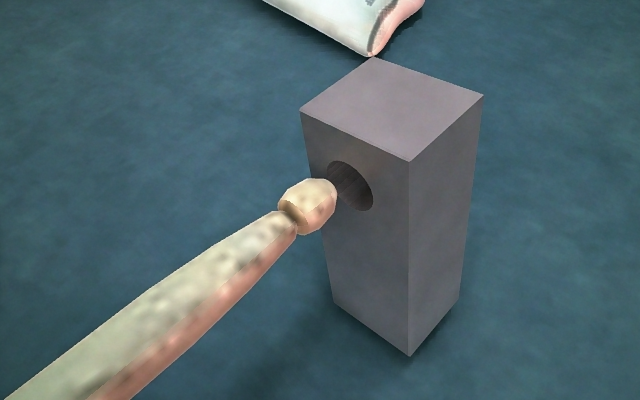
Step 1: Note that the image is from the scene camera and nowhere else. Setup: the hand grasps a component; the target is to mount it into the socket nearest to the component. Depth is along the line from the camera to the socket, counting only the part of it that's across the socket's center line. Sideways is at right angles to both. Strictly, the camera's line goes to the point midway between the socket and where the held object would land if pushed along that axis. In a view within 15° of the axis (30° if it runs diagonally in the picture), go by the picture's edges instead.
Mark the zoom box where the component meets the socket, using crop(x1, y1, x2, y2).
crop(210, 140, 410, 340)
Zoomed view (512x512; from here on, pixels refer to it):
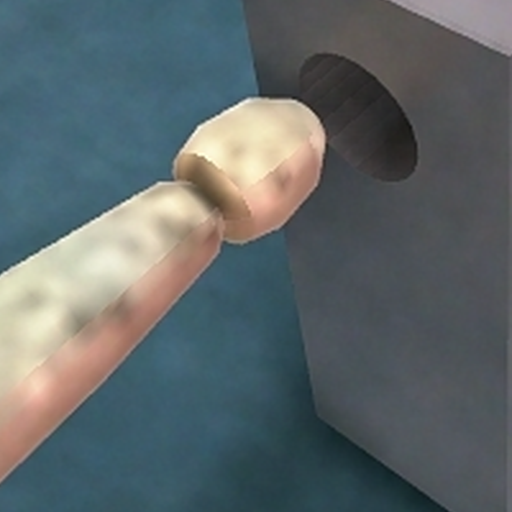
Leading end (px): [311, 118]
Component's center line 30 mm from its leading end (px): [115, 277]
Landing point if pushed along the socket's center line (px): [319, 111]
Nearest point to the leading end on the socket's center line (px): [348, 125]
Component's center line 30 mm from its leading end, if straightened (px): [113, 285]

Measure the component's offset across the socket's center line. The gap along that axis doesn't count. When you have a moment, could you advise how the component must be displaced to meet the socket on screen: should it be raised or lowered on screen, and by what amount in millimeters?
Lowered, 3.3 mm

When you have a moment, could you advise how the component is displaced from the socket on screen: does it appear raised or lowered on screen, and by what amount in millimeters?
Raised, 3.3 mm

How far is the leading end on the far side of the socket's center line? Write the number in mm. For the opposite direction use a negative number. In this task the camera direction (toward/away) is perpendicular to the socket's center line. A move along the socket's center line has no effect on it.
5.1

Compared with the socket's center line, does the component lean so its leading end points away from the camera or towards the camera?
Away

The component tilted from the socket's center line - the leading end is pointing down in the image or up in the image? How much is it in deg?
Down, 1°
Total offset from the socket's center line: 6.1 mm
